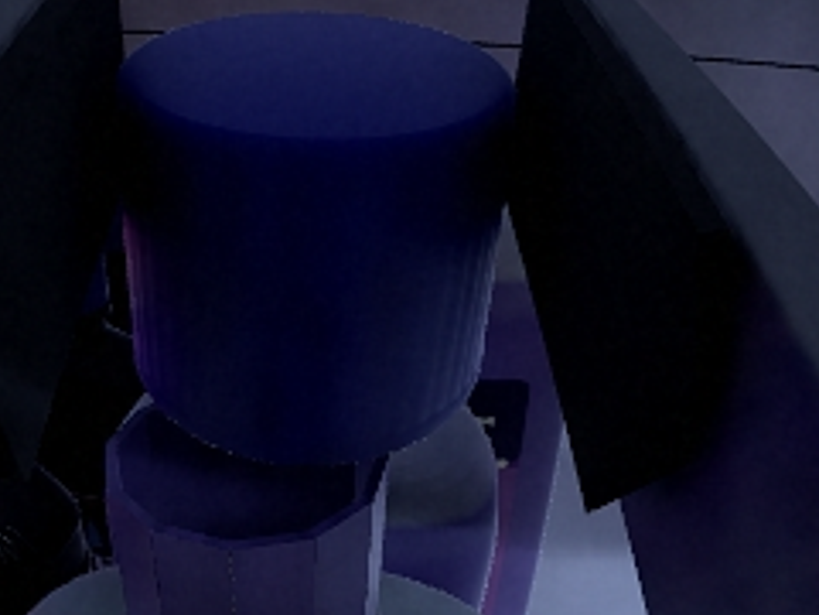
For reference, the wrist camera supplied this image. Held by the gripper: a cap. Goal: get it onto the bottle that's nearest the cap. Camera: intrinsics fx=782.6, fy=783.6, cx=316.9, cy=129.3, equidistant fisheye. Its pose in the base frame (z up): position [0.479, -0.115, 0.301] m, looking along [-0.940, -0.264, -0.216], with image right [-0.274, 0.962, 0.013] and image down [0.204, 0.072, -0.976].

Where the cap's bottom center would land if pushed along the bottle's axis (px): (307, 435)
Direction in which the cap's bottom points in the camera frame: [-0.03, 0.92, 0.40]

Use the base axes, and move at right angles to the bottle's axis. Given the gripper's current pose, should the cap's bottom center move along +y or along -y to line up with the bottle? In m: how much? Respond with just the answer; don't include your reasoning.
-y, 0.0059 m

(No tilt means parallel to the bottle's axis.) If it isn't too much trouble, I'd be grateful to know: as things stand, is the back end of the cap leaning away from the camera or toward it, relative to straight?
Toward

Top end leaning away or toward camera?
toward
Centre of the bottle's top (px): (243, 454)
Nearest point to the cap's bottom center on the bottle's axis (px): (240, 355)

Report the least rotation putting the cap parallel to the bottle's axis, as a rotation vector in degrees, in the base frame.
[4, -10, 0]

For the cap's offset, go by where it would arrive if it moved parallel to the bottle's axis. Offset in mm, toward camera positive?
-3.9 mm
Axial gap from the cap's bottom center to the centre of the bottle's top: 0.0134 m
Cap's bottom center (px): (308, 338)

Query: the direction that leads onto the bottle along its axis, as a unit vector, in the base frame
[0.00, 0.00, -1.00]
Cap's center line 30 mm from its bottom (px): (315, 89)
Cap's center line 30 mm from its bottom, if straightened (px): (311, 74)
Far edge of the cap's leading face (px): (302, 247)

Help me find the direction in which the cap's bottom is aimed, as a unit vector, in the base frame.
[-0.18, -0.07, -0.98]
